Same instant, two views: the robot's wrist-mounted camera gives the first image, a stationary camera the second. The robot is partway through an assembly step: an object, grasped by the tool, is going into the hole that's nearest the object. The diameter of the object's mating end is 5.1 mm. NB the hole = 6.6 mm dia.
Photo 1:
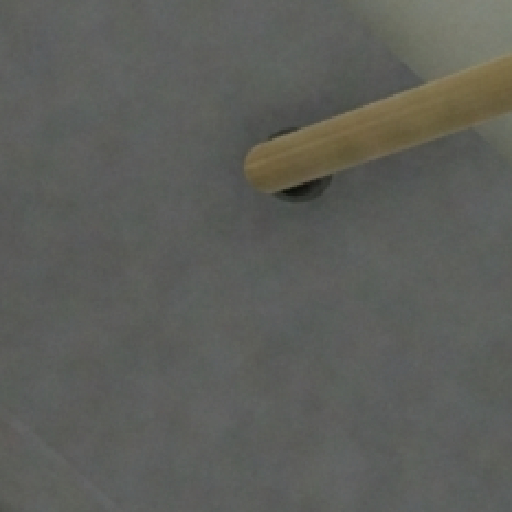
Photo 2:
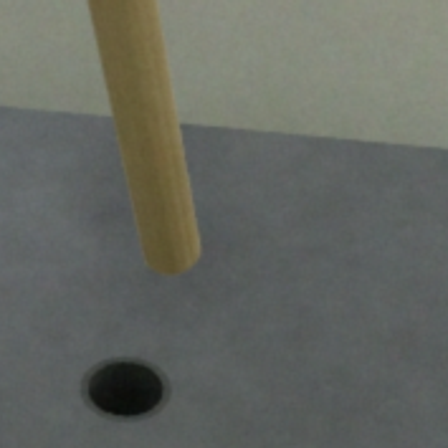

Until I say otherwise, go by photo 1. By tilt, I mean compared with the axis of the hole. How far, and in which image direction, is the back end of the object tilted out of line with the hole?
11.4° to the right
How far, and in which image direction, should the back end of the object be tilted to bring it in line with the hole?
11.4° to the left
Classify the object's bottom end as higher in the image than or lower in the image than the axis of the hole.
lower
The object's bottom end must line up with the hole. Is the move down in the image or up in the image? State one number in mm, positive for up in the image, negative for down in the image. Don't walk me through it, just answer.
3.9
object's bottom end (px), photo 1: [263, 169]
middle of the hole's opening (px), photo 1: [295, 165]
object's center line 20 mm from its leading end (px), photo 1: [377, 129]
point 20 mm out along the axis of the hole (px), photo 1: [370, 119]
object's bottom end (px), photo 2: [172, 257]
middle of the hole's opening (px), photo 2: [125, 389]
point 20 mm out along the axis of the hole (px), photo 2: [131, 213]
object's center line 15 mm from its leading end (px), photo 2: [148, 131]
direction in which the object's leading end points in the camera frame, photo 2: [0.12, 0.56, 0.82]
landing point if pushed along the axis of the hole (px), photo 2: [168, 338]
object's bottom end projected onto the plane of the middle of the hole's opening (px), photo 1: [229, 190]
